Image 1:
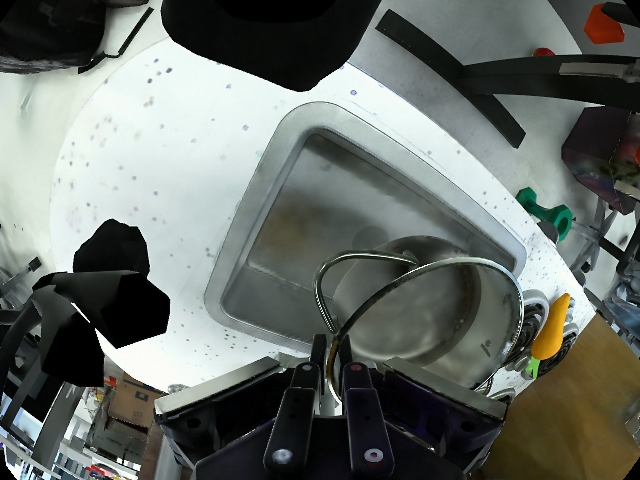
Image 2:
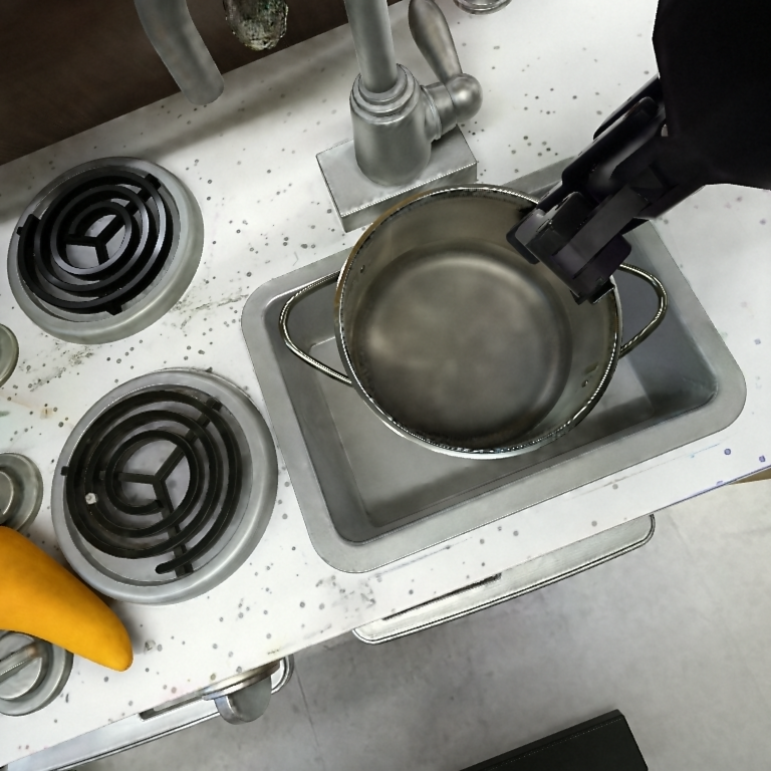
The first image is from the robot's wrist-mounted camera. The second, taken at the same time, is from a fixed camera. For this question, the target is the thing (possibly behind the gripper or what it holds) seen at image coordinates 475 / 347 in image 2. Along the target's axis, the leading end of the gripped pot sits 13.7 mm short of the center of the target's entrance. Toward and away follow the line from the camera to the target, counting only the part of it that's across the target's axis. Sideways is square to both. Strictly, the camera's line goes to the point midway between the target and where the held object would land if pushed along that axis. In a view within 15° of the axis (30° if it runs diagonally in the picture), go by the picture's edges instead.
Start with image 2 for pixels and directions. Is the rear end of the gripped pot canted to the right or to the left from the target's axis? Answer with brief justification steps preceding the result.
Leading end at [457, 348]
50 mm back along its center line: [473, 321]
If it were straight, that would be at [459, 315]
The difference has a component of 14.9 px to the right
At about 2.16 px/mm, that's 14.9 / 2.16 = 6.9 mm
Its rear end leans asin(6.9 / 50) = 8° that way, so its leading end points to the left
Answer: Right
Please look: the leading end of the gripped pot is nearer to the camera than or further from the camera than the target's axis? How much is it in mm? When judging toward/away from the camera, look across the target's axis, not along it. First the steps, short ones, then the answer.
Image 2: leading end at [457, 348], target at [475, 347]
Image 1: leading end at [405, 305], target at [388, 291]
Let g be the gap along the axis, d the offset away from image 2's camera, and s the offset to the right in image 2
s ≈ -9.6 mm
In image 2 it looks -2.2 mm out along the axis: 0.32 g + 0.95 d + 0.04 s = -2.2
In image 1 it looks 15.8 mm out along the axis: 0.68 g + 0.07 d - 0.73 s = 15.8
Solving: g = 13.6 mm, d = -6.5 mm
Answer: 6.5 mm nearer
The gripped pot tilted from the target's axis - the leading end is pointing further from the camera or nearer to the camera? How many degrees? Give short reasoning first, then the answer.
If it were straight, the gripped pot would be seen about 19° from end-on
It's seen about 17° from end-on
Its rear end leans 19 - 17 = 2° nearer to the camera, so its leading end points further from the camera
Answer: 2 deg further
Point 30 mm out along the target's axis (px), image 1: [400, 317]
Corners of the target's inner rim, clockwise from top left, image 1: [308, 118], [519, 263], [420, 371], [215, 311]
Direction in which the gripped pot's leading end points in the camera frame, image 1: [-0.04, -0.32, 0.95]
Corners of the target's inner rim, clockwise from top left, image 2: [256, 305], [591, 167], [728, 395], [341, 551]
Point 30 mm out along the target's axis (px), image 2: [477, 328]
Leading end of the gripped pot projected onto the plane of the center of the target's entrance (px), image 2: [457, 356]
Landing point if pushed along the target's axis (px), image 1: [400, 294]
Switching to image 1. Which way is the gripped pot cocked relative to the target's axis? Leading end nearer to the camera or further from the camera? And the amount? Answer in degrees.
8 deg further
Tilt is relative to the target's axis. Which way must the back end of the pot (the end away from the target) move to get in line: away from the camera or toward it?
Away from the camera
